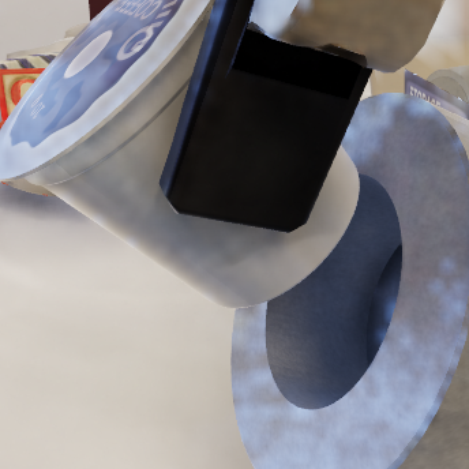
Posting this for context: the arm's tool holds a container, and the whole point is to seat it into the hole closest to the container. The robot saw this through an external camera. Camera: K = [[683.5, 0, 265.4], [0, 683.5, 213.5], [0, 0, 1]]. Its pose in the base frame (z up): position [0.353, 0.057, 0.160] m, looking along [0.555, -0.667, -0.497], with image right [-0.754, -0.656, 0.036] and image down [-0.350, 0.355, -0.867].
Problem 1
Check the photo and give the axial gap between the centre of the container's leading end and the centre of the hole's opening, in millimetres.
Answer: 14.1
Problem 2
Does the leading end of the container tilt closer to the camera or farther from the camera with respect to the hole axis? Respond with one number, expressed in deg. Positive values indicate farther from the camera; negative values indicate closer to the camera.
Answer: 12
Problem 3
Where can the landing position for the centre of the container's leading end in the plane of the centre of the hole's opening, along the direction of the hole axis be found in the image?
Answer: (337, 246)
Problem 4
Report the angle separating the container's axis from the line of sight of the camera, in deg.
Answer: 57
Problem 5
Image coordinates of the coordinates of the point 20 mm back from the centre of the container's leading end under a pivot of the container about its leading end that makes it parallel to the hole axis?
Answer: (179, 196)
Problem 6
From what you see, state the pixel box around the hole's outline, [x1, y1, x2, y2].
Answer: [265, 174, 402, 409]
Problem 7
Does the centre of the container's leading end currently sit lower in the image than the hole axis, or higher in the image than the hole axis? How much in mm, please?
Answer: 8.5 mm higher
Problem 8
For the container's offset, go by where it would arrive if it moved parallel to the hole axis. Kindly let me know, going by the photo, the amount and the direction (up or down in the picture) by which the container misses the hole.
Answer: Up, 8.5 mm
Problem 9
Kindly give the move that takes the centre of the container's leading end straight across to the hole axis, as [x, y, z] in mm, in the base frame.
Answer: [-0.8, 4.6, -7.2]
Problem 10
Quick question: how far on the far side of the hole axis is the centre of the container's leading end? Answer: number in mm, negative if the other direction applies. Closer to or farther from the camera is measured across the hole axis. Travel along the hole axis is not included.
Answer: -0.5
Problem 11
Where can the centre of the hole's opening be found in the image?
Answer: (324, 287)
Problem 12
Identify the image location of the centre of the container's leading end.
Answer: (276, 226)
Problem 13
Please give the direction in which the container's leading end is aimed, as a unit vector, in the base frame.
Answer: [-0.37, -0.52, -0.77]
